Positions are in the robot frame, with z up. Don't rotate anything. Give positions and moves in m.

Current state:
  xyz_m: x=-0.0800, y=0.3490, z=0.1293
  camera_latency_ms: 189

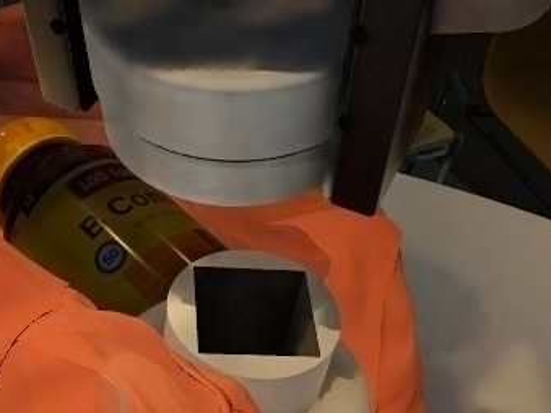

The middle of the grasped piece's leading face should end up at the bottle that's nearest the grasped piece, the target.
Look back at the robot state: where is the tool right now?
x=-0.0800, y=0.3490, z=0.1293

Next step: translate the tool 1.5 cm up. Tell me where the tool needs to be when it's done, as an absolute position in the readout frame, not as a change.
x=-0.0800, y=0.3490, z=0.1443
